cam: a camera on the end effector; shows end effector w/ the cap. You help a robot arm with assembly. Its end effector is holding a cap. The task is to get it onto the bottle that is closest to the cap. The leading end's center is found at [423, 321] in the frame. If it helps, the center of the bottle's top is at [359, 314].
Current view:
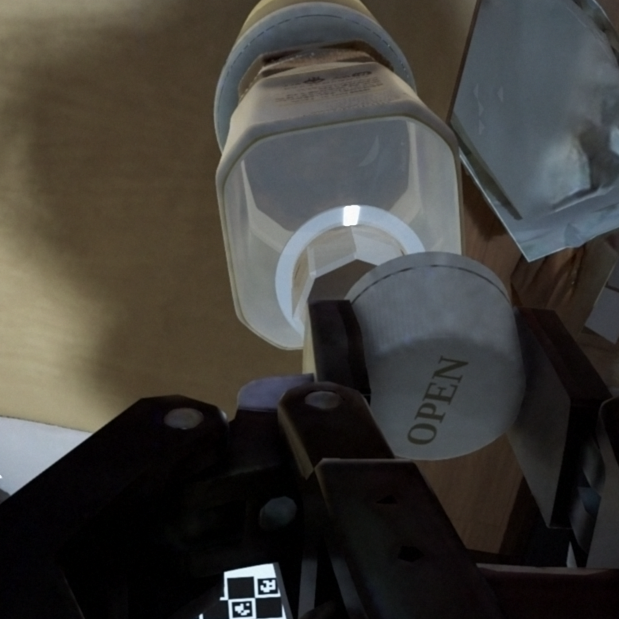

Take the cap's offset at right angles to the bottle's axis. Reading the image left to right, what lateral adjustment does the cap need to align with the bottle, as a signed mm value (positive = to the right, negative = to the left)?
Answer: -11.0 mm

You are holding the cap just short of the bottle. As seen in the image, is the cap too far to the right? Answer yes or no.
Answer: Yes

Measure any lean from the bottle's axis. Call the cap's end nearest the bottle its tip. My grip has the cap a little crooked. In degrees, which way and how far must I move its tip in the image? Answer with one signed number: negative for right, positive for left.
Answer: 5°

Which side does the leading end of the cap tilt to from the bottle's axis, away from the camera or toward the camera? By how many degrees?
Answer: toward, 16 degrees

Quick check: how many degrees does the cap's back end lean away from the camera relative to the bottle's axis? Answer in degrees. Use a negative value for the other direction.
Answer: 16
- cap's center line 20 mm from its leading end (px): [436, 397]
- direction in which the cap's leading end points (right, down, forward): [0.05, -0.65, 0.76]
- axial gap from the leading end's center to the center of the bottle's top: 11.1 mm
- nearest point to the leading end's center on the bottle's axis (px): [364, 336]
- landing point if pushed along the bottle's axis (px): [415, 299]
